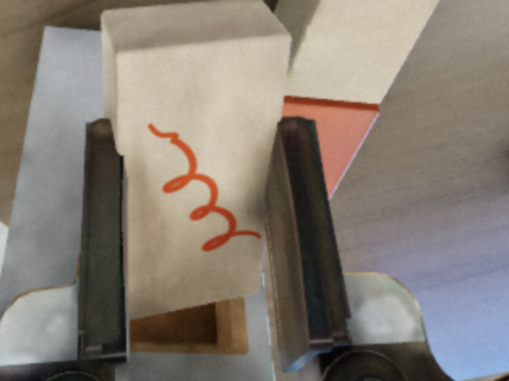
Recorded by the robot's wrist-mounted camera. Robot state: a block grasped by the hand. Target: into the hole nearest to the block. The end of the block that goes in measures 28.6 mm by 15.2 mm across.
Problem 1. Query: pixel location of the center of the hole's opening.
(160, 302)
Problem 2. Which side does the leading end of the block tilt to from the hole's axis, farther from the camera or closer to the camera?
closer
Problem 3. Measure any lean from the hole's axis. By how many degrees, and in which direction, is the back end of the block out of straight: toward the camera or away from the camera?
13.0°, away from the camera
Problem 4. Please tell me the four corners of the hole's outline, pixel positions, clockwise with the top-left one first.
(92, 261), (227, 267), (232, 345), (86, 341)
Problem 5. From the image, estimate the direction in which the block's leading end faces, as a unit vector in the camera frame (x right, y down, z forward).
[-0.04, 0.87, 0.49]
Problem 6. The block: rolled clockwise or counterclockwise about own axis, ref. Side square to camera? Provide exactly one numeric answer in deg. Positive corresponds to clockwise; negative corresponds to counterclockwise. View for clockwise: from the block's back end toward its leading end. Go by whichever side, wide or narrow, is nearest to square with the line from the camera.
-16.7
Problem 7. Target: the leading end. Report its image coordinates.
(182, 278)
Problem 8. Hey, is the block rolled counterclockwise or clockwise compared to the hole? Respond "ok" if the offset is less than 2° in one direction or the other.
counterclockwise
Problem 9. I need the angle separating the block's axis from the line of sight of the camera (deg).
41.0
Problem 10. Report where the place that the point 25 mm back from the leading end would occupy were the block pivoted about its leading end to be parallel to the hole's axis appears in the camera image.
(203, 215)
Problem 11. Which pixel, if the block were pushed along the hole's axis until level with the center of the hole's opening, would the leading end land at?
(174, 305)
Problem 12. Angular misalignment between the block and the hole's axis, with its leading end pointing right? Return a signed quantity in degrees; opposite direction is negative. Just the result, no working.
10.6
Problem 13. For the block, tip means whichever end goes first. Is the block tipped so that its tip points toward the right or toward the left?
Its tip points toward the right.
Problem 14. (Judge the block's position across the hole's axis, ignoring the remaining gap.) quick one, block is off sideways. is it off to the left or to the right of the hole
to the right
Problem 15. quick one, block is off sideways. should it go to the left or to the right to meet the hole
to the left
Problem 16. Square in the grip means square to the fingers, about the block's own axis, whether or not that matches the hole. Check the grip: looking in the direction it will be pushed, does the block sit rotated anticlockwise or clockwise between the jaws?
It sits rotated anticlockwise between the jaws.
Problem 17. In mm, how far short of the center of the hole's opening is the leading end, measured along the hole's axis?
12.9 mm
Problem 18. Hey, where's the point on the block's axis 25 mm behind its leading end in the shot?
(186, 186)
